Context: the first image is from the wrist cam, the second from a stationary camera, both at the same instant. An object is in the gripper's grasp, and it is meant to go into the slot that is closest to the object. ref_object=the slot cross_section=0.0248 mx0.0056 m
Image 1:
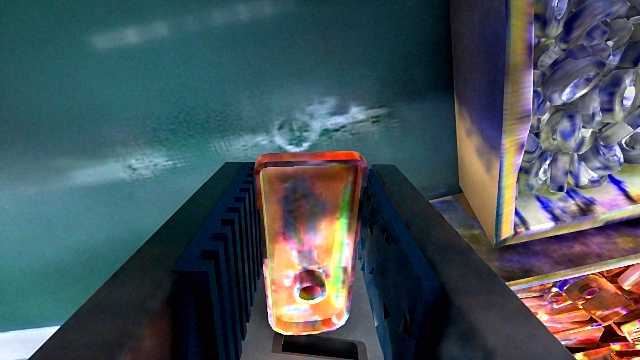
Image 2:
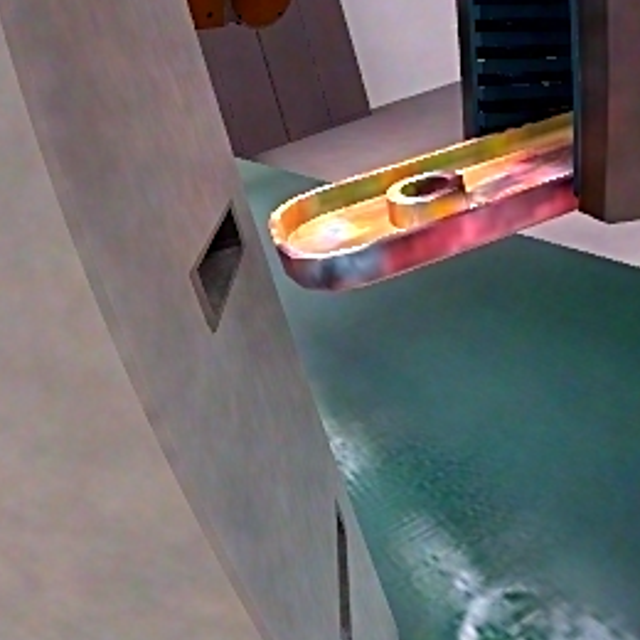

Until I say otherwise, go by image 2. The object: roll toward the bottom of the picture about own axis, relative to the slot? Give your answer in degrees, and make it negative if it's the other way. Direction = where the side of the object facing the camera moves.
6.5
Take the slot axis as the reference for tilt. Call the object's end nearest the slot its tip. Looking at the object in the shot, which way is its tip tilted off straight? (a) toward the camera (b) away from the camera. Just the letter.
a
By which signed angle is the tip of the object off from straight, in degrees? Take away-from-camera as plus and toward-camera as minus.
-9.5°
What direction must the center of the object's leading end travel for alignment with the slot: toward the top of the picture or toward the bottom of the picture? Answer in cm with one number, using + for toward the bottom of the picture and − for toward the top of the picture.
-0.14
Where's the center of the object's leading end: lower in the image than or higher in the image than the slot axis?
lower
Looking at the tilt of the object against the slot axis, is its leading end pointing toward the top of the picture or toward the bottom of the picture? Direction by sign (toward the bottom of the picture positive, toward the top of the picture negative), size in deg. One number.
2.8
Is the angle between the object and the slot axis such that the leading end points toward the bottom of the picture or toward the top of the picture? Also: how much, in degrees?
2.8° down
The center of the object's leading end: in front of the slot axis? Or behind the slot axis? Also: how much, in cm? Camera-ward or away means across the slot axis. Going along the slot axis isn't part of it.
0.56 cm behind
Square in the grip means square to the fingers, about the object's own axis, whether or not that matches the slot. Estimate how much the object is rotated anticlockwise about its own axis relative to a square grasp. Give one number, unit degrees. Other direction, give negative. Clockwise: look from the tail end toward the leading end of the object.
5.1
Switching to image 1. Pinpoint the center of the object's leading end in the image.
(308, 326)
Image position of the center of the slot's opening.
(320, 346)
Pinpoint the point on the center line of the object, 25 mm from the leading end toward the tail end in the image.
(309, 274)
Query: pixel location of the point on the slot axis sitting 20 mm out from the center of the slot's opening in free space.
(334, 309)
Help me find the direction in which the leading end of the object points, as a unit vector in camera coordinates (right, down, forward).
[-0.03, 0.84, 0.54]
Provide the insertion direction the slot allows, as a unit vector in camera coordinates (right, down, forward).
[-0.20, 0.82, 0.53]
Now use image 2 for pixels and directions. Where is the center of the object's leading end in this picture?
(278, 253)
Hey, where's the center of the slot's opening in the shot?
(223, 255)
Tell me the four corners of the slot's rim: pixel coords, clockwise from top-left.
(230, 207), (242, 245), (215, 320), (196, 269)
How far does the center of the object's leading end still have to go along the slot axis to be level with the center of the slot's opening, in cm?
0.55 cm
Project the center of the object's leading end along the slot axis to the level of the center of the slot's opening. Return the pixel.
(236, 264)
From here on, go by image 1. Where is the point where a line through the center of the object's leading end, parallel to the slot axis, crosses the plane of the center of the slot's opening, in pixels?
(305, 336)
